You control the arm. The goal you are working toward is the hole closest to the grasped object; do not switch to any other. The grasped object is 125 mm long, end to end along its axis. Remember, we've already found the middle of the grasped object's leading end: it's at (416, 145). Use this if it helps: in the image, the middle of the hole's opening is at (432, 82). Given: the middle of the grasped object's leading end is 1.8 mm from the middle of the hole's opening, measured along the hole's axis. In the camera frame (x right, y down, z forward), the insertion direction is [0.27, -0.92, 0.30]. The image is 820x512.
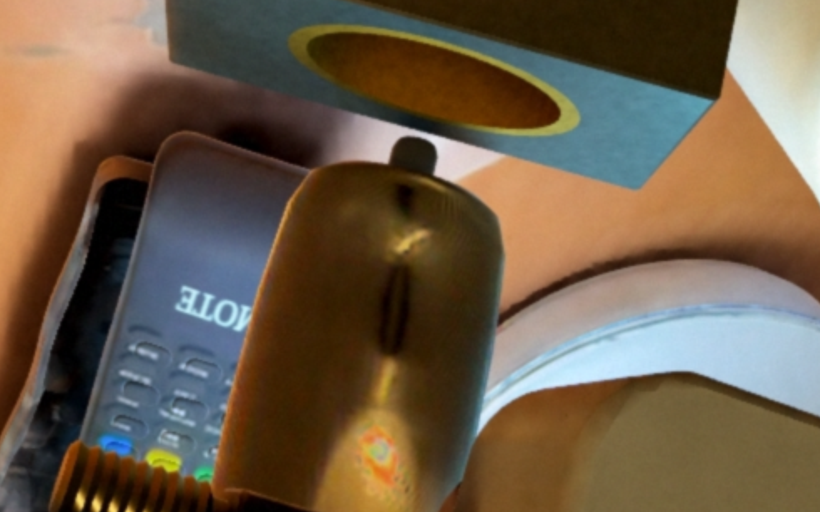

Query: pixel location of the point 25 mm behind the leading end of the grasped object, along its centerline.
(382, 289)
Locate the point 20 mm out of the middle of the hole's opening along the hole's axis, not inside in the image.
(400, 204)
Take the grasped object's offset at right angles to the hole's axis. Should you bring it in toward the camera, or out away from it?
In toward the camera
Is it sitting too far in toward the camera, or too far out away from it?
Too far out away from it
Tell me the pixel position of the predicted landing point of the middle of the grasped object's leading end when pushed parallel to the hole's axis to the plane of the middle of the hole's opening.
(419, 135)
